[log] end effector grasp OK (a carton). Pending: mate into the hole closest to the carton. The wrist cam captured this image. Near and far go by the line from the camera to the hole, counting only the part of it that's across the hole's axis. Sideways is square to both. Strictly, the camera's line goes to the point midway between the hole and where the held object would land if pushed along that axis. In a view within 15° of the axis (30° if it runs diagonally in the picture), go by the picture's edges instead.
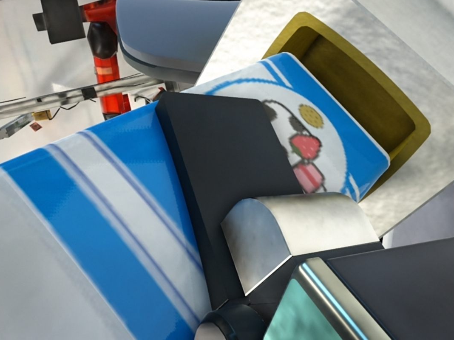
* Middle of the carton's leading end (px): (299, 144)
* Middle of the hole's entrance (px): (318, 122)
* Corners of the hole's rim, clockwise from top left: (303, 13), (428, 127), (331, 215), (233, 118)
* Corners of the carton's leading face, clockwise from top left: (288, 46), (397, 158), (309, 229), (223, 134)
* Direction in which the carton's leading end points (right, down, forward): [0.55, -0.35, 0.76]
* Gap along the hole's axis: 6 mm
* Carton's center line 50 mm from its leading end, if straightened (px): (178, 242)
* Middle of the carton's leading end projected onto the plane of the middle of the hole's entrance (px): (309, 136)
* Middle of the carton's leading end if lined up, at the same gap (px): (308, 130)

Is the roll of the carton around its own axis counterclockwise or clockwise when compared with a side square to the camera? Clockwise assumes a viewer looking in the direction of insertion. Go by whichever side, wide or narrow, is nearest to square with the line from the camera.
Counterclockwise

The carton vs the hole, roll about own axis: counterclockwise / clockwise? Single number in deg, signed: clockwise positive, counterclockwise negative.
2

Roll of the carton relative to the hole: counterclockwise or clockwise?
Clockwise

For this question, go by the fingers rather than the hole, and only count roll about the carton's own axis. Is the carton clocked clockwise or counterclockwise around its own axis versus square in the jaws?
Clockwise

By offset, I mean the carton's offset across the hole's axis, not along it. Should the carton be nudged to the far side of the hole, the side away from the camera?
No

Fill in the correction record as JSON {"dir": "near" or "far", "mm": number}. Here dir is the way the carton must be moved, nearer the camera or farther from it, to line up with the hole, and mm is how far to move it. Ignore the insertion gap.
{"dir": "near", "mm": 5}
